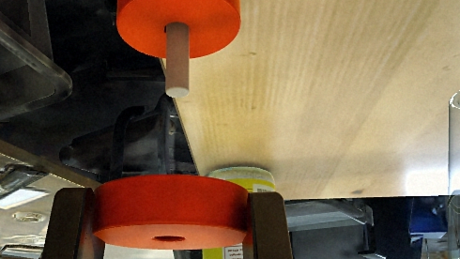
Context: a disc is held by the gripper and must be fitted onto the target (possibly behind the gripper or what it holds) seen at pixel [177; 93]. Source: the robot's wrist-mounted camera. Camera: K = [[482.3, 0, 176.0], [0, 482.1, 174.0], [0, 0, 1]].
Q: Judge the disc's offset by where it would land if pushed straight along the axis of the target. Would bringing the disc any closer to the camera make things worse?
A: Yes
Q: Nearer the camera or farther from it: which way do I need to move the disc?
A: Farther from it.
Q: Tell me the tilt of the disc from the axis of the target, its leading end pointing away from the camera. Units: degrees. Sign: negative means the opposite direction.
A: 0
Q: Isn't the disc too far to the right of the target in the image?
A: No
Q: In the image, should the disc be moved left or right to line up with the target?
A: Right
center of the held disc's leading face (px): [171, 195]
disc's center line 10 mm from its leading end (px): [170, 238]
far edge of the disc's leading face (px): [171, 212]
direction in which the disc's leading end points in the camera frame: [0.01, -0.96, 0.29]
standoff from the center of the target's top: 34 mm
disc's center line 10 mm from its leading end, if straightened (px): [171, 238]
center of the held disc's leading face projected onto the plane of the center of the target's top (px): [171, 66]
